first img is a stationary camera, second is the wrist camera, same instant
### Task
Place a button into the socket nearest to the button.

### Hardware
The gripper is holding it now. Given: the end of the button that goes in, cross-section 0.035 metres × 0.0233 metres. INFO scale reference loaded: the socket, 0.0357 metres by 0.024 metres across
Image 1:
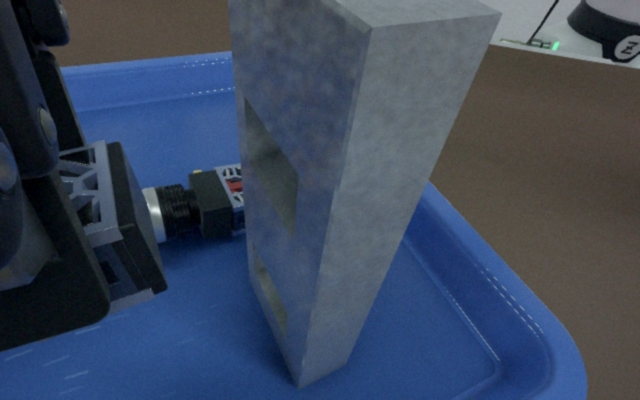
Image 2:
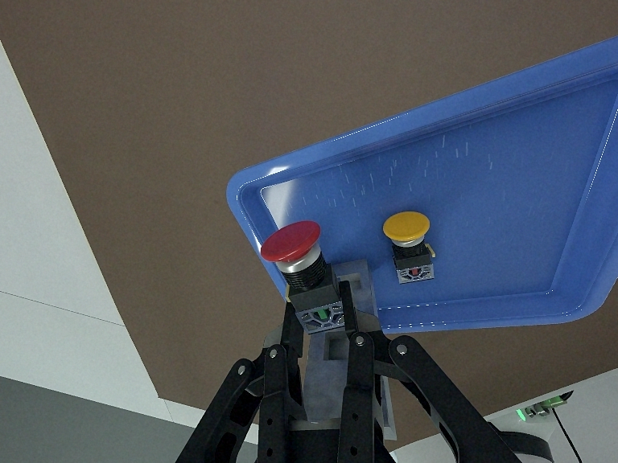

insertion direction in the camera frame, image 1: [0.88, -0.28, 0.39]
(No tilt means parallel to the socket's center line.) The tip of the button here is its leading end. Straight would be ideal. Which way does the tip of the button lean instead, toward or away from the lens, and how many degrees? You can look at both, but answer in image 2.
Toward the lens, 3°
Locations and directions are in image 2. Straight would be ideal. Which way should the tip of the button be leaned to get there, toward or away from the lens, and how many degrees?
Away from the lens, 3°
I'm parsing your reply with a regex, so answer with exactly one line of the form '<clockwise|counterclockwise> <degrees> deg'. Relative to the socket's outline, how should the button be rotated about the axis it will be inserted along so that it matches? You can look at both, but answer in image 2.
clockwise 8 deg
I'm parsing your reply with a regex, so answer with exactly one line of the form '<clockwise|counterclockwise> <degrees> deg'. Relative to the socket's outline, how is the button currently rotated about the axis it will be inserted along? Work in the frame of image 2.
counterclockwise 8 deg
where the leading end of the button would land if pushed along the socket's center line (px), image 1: (270, 176)
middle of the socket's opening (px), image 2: (344, 344)
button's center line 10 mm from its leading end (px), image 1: (97, 225)
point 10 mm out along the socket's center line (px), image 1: (233, 176)
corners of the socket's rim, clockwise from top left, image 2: (325, 332), (365, 328), (367, 358), (323, 360)
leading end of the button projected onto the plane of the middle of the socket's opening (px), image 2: (342, 341)
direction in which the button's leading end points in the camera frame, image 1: [0.88, -0.32, 0.35]
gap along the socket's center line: 33.1 mm
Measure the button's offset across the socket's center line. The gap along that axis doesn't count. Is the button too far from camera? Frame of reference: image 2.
Yes
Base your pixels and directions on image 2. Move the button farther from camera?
No
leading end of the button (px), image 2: (330, 317)
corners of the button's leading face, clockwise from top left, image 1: (119, 139), (147, 202), (169, 290), (136, 223)
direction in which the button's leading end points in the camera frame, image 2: [0.37, 0.83, 0.42]
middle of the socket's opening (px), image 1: (268, 167)
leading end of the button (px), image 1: (143, 211)
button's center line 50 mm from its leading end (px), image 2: (305, 268)
